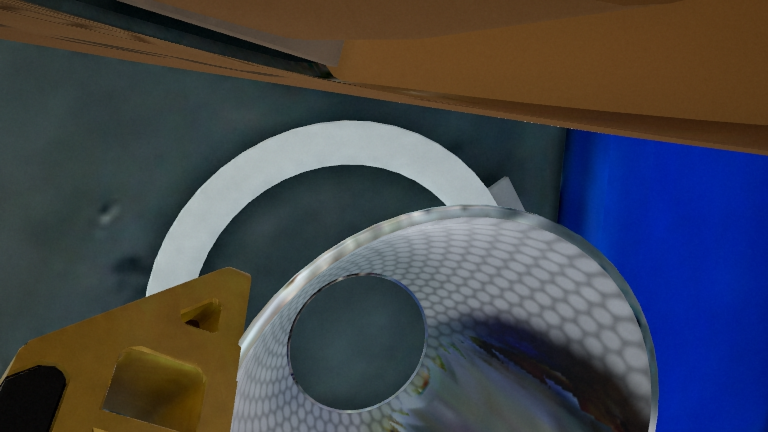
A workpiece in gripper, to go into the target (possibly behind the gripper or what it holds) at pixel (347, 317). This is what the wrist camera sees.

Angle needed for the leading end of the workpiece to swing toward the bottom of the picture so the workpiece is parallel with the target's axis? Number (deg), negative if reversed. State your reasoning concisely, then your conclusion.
Leading end at (359, 344)
30 mm back along its center line: (414, 407)
If it were straight, that would be at (415, 404)
The difference has a component of 2.7 px toward the bottom of the picture
At about 5.5 px/mm, that's 2.7 / 5.5 = 0.5 mm
Its rear end leans asin(0.5 / 30) = 1° that way, so its leading end points toward the top of the picture
Final answer: 1

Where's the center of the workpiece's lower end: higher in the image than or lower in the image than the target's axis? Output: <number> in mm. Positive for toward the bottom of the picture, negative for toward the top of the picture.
-1.3

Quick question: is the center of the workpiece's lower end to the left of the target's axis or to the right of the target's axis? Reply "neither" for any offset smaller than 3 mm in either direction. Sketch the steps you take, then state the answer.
Leading end at (359, 344), target at (347, 317)
Gap along the axis ≈ 19.5 mm
Pushed straight in, it lands at (332, 314)
Its miss has a component of 15.5 px left
Scale that way ≈ 4.24 px/mm
Offset = 15.5 / 4.24 = 3.7 mm
Final answer: left
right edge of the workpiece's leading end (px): (434, 334)
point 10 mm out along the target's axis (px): (361, 332)
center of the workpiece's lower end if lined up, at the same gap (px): (376, 347)
